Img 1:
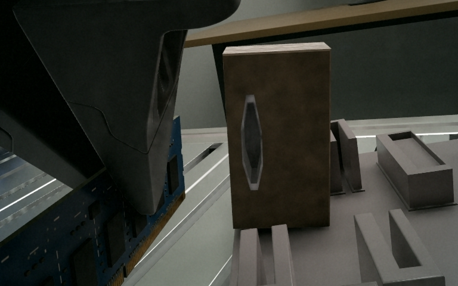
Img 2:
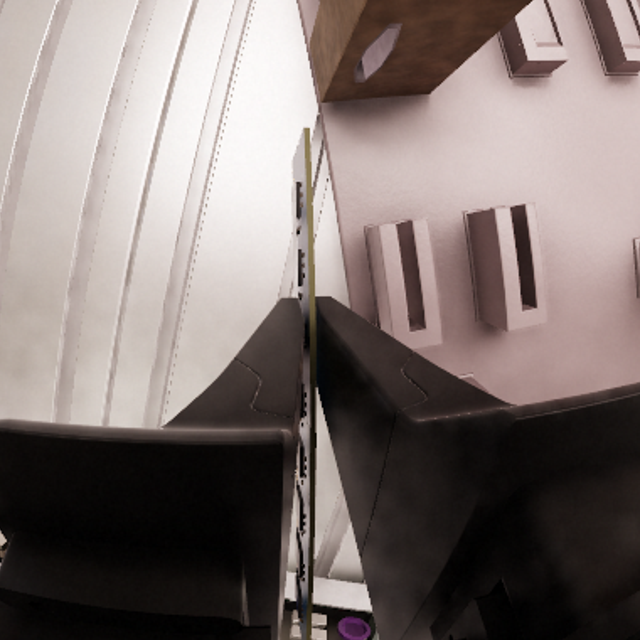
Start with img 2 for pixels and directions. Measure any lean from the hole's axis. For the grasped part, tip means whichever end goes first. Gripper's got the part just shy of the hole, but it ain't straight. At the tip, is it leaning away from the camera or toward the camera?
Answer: Away

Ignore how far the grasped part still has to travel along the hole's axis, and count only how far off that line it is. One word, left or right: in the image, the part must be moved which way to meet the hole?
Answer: right

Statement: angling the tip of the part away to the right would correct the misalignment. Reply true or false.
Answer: false

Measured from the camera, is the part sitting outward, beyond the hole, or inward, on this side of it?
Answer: Inward

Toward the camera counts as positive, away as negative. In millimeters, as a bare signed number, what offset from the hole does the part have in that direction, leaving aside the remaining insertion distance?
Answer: 9

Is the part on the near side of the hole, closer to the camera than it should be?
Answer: Yes
